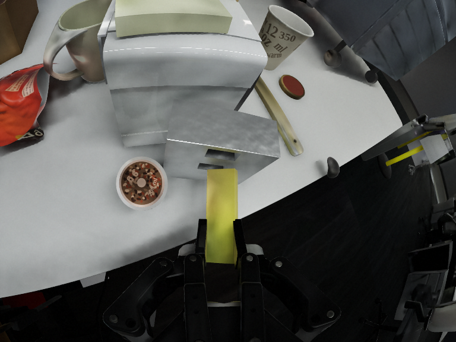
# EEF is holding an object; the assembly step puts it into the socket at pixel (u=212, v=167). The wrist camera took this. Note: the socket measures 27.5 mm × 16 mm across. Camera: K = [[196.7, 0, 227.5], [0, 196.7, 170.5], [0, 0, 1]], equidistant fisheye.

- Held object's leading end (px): [222, 169]
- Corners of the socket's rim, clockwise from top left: [199, 162], [228, 166], [223, 172], [196, 168]
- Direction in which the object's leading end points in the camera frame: [0.00, -0.97, 0.24]
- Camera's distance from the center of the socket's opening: 18.5 cm
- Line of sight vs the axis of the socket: 69.8°
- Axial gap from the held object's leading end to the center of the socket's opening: 4.6 mm
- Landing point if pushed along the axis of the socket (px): [222, 164]

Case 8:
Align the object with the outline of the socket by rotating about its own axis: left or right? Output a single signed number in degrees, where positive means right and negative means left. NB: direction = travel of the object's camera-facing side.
30.8

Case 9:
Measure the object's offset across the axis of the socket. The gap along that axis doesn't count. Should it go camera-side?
No.

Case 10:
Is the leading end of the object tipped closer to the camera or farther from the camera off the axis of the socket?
Closer

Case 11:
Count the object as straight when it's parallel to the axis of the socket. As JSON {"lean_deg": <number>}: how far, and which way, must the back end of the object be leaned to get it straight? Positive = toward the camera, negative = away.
{"lean_deg": 5.5}

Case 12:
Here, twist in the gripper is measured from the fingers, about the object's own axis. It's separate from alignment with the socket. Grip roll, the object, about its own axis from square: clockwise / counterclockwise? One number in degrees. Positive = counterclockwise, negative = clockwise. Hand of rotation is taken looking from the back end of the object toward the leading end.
15.4

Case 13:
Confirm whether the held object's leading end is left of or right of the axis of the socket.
Right

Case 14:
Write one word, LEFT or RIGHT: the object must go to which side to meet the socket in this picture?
LEFT
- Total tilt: 5.5°
